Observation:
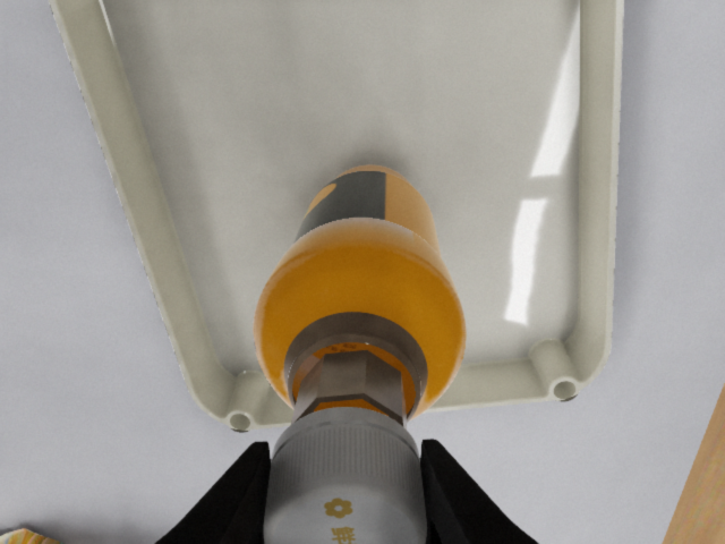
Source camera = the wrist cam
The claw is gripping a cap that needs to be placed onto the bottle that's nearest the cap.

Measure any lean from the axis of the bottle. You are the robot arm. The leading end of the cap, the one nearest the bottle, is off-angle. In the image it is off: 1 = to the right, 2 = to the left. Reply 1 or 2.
2
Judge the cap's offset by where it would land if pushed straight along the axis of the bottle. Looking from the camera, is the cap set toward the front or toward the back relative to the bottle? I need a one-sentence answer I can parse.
It is set toward the back.
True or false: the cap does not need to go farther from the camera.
True
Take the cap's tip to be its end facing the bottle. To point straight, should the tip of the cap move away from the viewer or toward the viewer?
away
